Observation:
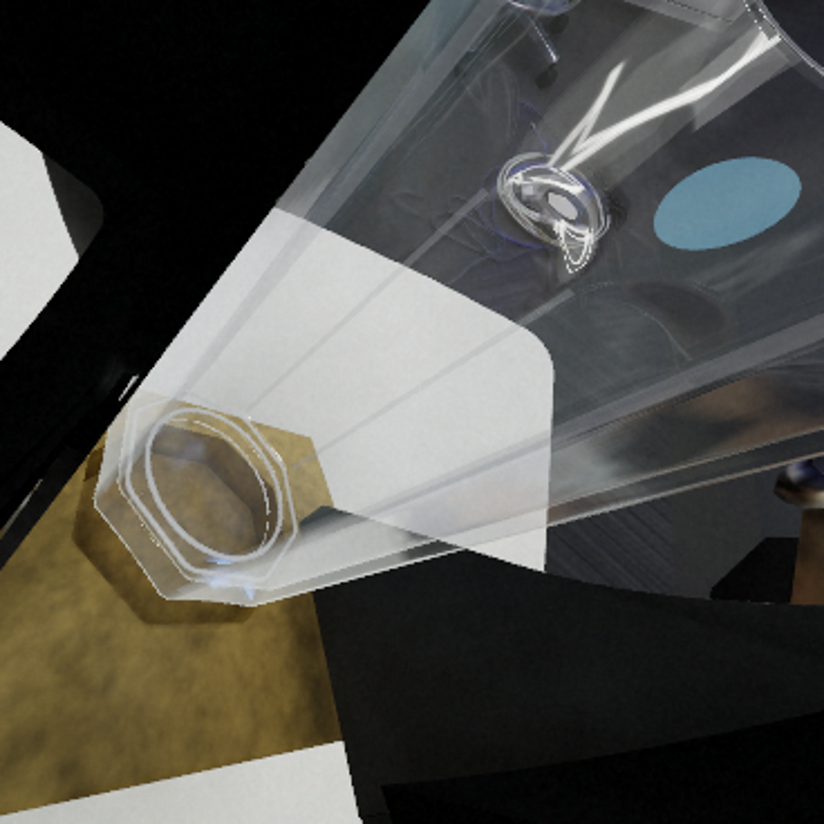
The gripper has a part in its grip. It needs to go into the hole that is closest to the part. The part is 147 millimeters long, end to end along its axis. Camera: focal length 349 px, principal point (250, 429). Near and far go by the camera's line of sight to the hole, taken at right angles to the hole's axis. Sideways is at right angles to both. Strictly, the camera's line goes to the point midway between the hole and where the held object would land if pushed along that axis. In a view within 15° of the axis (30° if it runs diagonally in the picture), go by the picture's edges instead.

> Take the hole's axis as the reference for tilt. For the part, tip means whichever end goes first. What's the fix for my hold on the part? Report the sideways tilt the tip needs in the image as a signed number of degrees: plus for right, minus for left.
11°
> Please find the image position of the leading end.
(206, 488)
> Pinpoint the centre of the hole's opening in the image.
(194, 508)
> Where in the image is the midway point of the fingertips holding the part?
(228, 459)
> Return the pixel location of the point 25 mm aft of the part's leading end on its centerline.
(259, 447)
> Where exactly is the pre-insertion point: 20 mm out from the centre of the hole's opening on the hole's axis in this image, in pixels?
(220, 474)
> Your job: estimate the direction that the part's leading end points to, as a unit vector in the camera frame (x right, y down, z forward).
[-0.64, 0.53, 0.55]
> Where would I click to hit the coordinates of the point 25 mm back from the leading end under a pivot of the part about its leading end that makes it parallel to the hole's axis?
(244, 438)
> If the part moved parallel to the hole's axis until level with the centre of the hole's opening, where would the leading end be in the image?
(191, 508)
